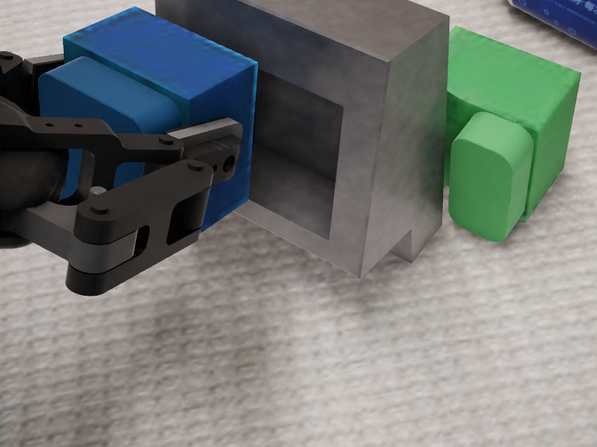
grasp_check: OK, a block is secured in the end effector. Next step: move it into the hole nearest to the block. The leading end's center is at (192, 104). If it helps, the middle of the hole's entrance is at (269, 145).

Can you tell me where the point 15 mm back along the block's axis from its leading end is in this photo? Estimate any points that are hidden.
(166, 118)
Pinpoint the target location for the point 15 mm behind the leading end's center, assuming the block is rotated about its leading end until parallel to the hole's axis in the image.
(167, 121)
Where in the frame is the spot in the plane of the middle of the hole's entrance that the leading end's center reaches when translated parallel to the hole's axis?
(210, 93)
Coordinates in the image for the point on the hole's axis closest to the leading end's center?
(252, 158)
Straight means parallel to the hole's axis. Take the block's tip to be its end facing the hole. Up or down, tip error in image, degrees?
Down 3°
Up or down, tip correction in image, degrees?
Up 3°
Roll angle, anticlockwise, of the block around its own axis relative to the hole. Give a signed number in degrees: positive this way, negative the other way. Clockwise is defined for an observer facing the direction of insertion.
0
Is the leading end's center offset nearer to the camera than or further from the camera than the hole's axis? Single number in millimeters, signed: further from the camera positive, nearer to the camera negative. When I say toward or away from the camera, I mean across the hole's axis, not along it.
11.5
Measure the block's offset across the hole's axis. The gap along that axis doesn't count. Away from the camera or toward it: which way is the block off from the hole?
away
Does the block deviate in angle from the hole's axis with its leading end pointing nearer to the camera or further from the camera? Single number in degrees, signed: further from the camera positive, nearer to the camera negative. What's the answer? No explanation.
2
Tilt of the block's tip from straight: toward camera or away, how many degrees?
Away, 2°
